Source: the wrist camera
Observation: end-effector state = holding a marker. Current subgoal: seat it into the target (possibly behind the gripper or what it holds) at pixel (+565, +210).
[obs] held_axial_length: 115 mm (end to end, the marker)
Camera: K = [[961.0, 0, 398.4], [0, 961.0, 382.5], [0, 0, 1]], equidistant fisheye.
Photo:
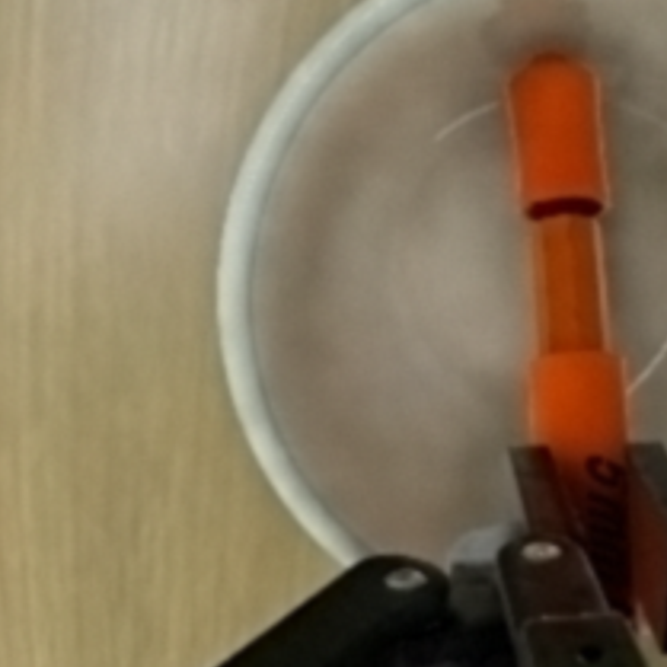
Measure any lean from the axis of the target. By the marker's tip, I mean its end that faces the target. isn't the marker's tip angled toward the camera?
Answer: no
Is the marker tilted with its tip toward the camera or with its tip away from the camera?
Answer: It's tilted 5° with its tip away from the camera.
